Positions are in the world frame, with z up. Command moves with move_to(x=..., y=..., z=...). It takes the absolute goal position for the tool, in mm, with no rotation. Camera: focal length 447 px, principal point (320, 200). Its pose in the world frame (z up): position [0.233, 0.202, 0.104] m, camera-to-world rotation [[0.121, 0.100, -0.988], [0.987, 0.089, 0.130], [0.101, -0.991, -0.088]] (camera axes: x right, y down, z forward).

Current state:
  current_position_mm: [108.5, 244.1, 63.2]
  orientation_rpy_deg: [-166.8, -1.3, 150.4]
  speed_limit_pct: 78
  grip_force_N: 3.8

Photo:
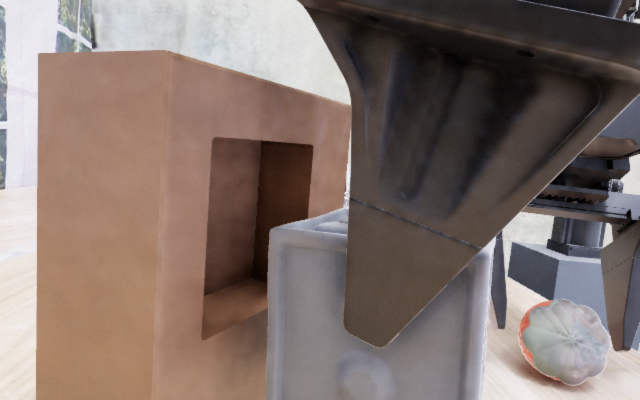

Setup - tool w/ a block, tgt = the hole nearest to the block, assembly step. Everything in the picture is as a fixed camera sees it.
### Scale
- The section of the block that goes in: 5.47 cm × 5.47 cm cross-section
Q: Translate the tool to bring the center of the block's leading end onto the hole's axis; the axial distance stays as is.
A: move_to(x=114.3, y=240.2, z=84.8)

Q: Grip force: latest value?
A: 3.8 N
